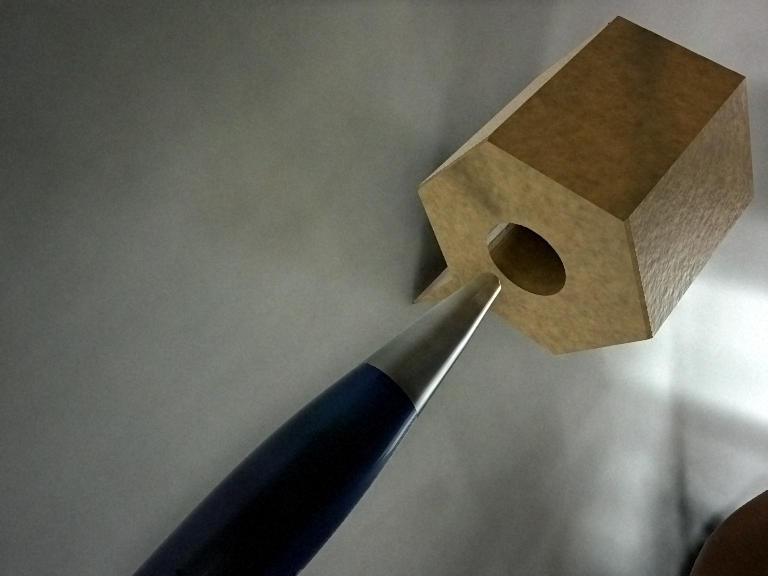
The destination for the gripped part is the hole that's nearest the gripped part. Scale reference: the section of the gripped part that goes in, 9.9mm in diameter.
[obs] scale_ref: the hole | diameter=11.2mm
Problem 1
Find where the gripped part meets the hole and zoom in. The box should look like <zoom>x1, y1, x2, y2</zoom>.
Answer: <zoom>240, 100, 660, 520</zoom>
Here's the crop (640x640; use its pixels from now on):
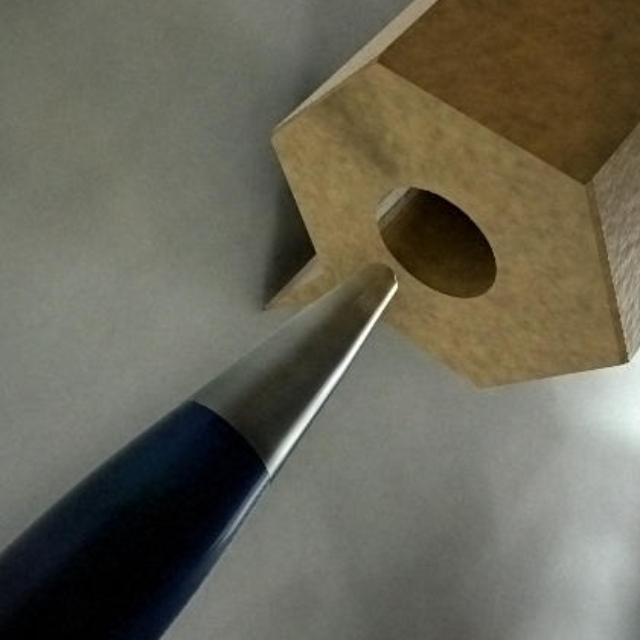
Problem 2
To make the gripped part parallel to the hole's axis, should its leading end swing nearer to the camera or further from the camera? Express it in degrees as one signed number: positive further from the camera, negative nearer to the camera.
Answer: 1
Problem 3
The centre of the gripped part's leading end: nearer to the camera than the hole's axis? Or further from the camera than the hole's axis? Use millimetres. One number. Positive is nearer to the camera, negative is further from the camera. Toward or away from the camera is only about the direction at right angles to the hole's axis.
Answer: 1
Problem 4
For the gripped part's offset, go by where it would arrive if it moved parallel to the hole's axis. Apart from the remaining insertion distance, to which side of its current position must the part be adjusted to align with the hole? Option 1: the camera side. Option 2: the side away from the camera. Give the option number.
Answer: 2
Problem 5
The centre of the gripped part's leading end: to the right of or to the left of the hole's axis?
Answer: Left
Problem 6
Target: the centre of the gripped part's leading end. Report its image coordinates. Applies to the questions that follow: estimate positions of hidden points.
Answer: (386, 274)
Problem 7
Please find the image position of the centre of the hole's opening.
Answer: (434, 243)
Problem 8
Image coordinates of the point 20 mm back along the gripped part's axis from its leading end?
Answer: (210, 454)
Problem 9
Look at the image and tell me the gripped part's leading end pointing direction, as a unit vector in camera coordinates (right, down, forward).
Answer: [0.67, -0.62, 0.41]
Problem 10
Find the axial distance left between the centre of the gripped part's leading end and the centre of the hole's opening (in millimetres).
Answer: 6
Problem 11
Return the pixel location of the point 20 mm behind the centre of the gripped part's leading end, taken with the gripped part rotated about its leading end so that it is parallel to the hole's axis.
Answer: (217, 457)
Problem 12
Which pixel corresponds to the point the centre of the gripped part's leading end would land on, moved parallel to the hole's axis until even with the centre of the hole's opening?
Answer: (428, 227)
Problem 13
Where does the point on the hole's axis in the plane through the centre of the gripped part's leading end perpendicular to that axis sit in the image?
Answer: (392, 290)
